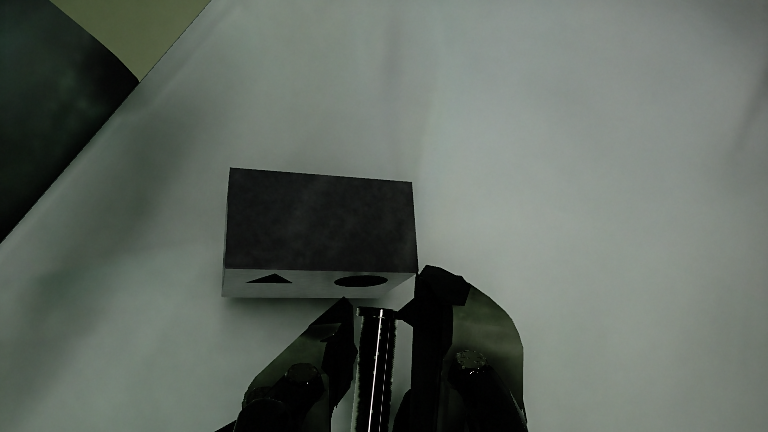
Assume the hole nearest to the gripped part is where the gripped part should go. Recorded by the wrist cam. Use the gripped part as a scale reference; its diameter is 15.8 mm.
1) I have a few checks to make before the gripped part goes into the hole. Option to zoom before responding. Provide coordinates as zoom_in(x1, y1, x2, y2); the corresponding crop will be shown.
zoom_in(240, 162, 510, 432)
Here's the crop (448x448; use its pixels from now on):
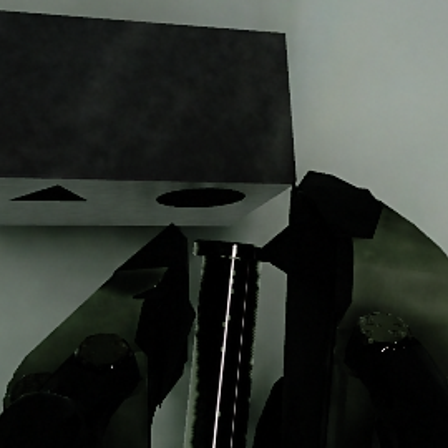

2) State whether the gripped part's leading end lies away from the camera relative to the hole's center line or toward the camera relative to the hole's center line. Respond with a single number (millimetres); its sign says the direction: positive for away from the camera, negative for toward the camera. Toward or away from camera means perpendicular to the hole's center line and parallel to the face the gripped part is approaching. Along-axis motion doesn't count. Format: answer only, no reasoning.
-2

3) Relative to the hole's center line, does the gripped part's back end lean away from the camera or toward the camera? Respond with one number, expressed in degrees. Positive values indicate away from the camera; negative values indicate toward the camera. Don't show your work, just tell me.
8

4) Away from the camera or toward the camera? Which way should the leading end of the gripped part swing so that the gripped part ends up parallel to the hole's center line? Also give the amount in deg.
8° away

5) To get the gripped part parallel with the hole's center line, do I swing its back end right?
Yes

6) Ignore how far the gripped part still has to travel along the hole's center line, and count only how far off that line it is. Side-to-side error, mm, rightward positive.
6 mm
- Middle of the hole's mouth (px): (200, 198)
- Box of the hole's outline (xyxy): [156, 188, 244, 207]
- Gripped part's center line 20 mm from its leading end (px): (224, 346)
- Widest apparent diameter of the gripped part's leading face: 79 px
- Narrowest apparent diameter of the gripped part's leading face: 2 px
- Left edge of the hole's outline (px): (156, 200)
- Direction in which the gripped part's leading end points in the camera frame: [0.09, -0.97, 0.20]
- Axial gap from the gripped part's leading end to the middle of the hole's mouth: 10 mm
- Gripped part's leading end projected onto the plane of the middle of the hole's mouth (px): (231, 194)
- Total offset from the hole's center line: 7 mm
